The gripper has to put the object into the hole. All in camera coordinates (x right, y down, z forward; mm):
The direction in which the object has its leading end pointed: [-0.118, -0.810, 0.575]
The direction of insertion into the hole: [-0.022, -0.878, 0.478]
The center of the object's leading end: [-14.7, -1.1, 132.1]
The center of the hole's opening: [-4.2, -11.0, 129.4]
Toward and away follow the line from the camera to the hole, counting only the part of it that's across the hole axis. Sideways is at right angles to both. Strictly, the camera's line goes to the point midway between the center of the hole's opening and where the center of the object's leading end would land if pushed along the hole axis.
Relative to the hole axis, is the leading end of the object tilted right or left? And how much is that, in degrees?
Left, 5°
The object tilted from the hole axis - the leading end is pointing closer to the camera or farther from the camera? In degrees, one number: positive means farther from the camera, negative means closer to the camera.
7
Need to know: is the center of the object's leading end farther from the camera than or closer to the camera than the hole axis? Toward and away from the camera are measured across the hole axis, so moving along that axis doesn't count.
Farther
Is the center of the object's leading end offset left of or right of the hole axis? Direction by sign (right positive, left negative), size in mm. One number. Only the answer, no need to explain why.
-10.1
